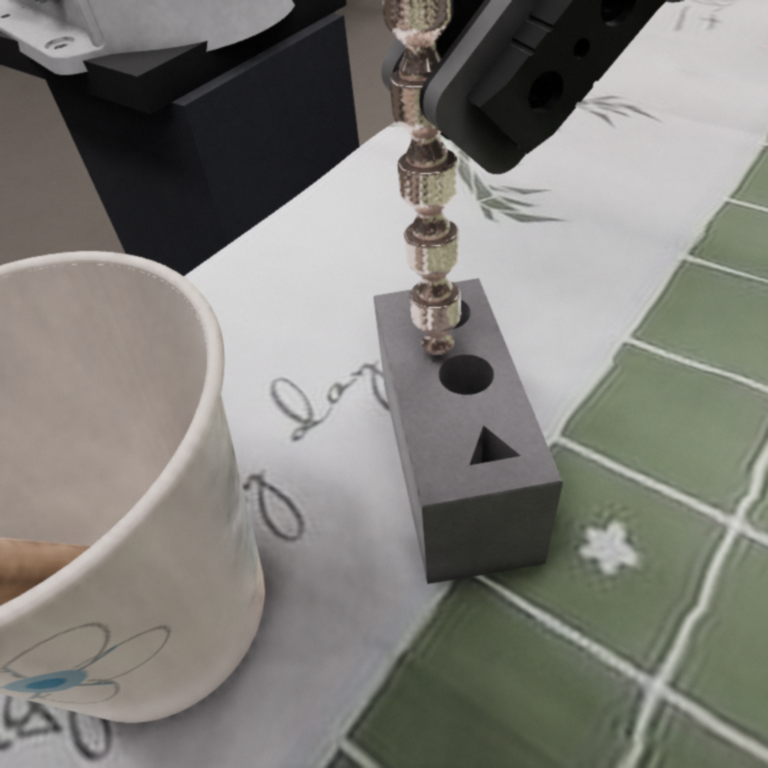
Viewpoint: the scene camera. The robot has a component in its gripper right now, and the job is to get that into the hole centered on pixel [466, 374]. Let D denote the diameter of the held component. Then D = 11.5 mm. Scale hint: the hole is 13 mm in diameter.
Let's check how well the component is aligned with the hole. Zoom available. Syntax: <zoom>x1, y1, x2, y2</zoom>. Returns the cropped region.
<zoom>310, 160, 550, 400</zoom>
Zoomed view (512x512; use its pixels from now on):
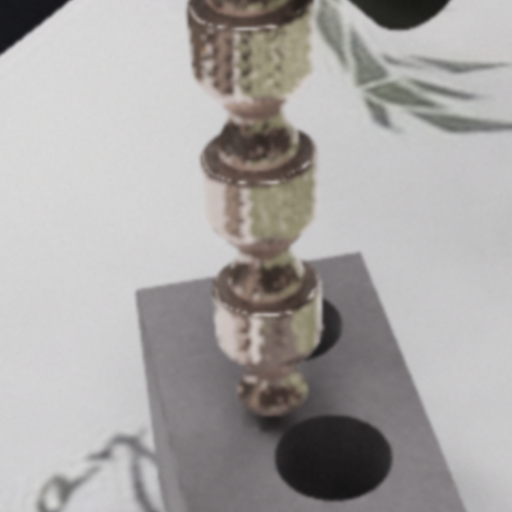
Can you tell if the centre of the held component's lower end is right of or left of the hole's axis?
left
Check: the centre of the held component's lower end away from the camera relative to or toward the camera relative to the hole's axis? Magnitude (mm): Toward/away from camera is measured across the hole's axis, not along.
6.9 mm away
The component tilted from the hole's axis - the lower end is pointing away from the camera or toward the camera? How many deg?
4.1° toward
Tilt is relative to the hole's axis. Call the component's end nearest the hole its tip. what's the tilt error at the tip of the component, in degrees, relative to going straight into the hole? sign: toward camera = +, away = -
+4.1°
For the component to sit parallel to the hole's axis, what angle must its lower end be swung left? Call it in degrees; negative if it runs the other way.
1.3
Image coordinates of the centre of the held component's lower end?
(273, 394)
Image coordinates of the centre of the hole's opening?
(333, 456)
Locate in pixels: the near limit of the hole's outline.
(334, 501)
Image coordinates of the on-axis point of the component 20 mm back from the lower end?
(264, 249)
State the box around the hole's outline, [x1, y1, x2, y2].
[274, 415, 391, 500]
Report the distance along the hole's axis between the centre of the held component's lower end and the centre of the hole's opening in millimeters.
3.0 mm
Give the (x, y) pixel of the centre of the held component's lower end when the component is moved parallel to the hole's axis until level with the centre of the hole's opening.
(273, 413)
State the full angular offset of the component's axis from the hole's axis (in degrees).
4.3
